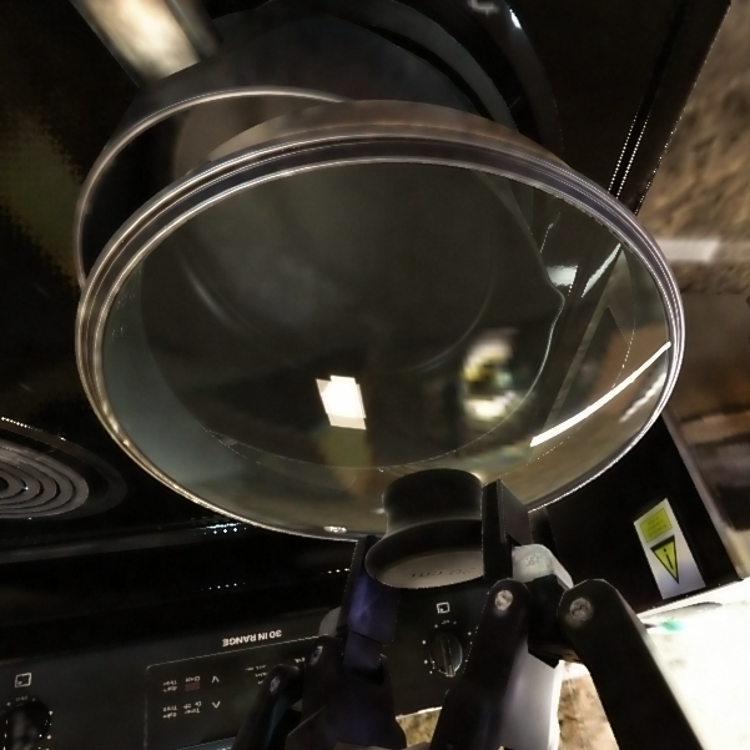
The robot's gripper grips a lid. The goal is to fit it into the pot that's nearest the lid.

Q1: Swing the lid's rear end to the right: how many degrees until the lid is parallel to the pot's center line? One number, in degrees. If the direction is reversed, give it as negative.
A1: 1
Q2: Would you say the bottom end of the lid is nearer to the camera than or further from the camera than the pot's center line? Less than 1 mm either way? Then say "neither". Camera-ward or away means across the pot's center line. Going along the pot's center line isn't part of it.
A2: nearer
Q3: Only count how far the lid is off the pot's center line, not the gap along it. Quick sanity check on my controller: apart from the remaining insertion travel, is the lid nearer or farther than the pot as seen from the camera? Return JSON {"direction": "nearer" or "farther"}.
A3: {"direction": "nearer"}
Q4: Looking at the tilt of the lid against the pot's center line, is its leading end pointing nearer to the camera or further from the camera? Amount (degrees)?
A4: further, 1 degree
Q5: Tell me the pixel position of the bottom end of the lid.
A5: (421, 396)
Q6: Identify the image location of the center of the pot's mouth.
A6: (362, 366)
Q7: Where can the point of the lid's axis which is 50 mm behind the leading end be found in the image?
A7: (433, 490)
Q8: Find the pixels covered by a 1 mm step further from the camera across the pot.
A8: 1.5
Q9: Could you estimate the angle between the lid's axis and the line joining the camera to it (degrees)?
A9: 48 degrees
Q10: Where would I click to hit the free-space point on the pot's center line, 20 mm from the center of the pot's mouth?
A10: (364, 396)
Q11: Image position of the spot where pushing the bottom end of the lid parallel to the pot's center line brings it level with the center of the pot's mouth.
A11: (414, 347)
